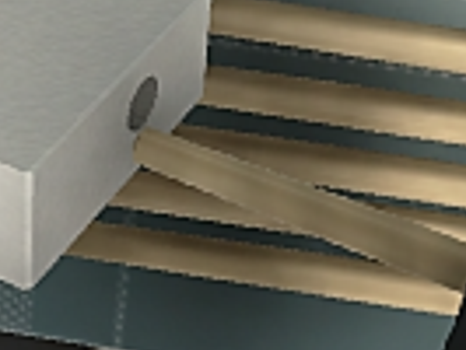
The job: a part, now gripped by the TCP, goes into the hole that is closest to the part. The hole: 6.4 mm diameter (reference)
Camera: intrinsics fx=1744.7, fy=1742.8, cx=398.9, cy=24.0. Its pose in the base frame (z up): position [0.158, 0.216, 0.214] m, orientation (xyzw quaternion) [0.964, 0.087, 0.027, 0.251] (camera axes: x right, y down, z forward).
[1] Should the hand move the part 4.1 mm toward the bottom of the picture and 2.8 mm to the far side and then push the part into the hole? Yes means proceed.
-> No. That move goes the wrong way. Tilt the part's rear end 4° to the near side, pivoting on its leading end. Shift the part 4.1 mm toward the top of the picture and 2.8 mm to the far side. Then slide it straight in.
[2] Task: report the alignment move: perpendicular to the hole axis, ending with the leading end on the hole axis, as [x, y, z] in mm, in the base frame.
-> [1.8, 1.7, -4.3]
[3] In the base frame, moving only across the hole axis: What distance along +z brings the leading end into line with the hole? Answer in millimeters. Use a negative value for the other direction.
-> -4.3
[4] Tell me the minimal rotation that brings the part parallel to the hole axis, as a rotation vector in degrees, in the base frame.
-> [-1, -4, 2]
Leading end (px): [136, 143]
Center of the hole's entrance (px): [142, 103]
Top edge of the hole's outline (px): [154, 75]
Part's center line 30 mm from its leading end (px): [401, 243]
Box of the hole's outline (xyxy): [127, 75, 157, 131]
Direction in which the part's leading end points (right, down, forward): [-0.93, -0.33, 0.17]
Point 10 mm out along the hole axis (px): [225, 135]
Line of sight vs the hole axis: 69°
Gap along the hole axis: 2.1 mm
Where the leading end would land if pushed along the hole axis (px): [119, 136]
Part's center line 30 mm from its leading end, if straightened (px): [397, 245]
